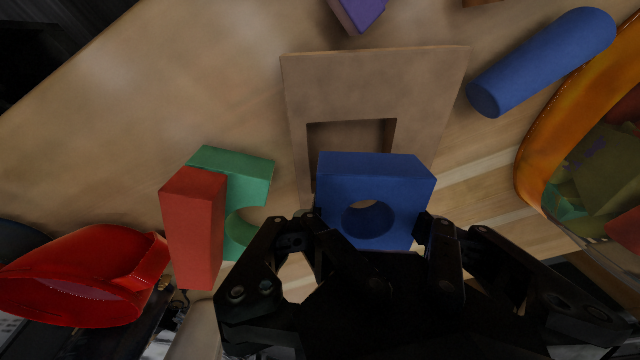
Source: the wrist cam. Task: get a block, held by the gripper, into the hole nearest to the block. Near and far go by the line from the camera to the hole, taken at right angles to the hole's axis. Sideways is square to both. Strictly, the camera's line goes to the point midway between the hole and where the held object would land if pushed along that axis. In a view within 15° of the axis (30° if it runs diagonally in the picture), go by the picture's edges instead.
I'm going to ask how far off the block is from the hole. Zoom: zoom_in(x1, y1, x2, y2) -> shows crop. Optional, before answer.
zoom_in(220, 60, 430, 270)
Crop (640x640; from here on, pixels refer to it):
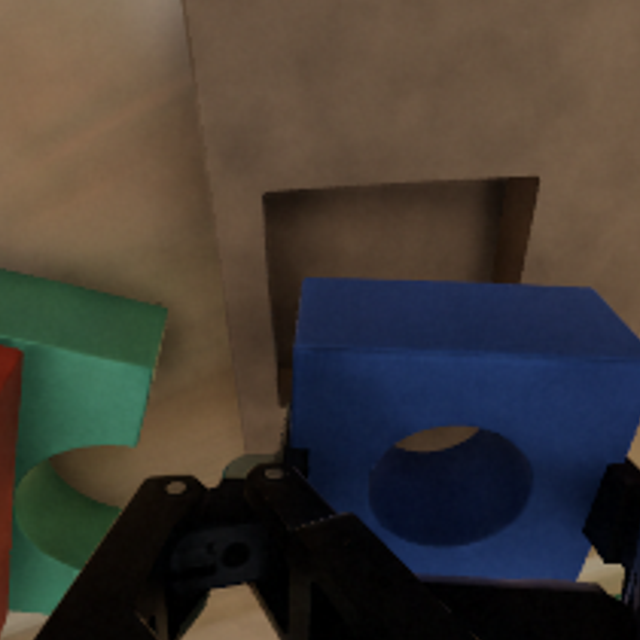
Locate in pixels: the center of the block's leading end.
(428, 400)
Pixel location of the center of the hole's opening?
(394, 306)
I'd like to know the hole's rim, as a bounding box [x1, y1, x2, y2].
[259, 173, 542, 409]
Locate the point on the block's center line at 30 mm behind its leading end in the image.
(445, 470)
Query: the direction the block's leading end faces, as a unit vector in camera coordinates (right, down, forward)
[0.04, -0.52, 0.85]
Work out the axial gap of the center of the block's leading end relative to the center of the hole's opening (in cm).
2.58 cm
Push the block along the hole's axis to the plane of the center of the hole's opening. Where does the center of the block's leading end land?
(410, 350)
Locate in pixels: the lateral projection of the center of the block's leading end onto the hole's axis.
(412, 354)
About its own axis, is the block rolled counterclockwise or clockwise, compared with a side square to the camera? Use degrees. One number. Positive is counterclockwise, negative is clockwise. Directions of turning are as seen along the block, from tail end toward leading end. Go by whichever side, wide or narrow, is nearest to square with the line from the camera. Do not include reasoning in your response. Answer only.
-18
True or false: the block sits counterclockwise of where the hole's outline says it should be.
False.
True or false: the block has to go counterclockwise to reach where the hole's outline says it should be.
True.
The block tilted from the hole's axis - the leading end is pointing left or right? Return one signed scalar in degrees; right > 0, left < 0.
4
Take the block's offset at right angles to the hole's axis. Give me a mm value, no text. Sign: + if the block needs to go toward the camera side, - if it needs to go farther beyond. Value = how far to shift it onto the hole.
18.2
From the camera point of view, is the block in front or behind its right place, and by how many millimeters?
Behind, 18.2 mm
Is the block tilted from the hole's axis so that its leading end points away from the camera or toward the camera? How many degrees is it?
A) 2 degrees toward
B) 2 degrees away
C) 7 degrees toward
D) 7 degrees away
D
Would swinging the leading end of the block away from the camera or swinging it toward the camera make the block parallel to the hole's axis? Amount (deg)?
toward, 7 degrees
